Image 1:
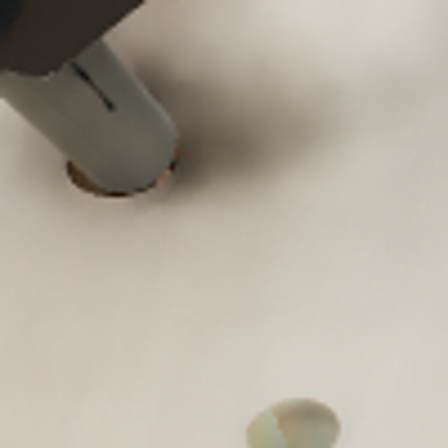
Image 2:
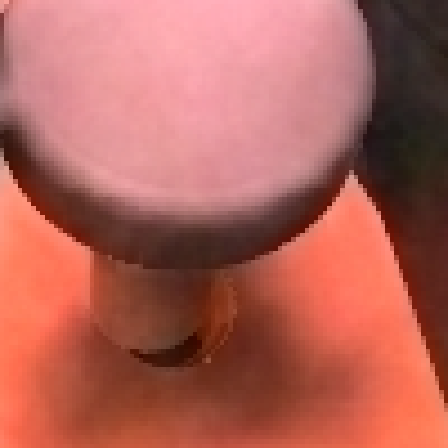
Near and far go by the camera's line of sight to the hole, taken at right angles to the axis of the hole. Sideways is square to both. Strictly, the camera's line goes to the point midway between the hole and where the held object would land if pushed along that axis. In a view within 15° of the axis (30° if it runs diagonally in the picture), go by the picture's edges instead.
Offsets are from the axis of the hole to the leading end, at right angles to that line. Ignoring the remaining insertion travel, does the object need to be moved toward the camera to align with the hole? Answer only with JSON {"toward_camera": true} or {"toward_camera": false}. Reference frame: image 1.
{"toward_camera": false}
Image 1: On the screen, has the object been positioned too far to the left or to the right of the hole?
It has been positioned too far to the right.
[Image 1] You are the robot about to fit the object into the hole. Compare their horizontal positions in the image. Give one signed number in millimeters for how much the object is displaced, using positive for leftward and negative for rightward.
-1.4 mm
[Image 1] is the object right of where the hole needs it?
yes
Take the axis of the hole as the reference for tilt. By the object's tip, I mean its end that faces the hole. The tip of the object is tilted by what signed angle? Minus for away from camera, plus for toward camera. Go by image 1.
-14°
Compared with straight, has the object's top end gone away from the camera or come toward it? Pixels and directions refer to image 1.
Toward
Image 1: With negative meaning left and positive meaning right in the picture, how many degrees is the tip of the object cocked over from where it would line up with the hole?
14°
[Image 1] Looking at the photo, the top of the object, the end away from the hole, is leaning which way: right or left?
left
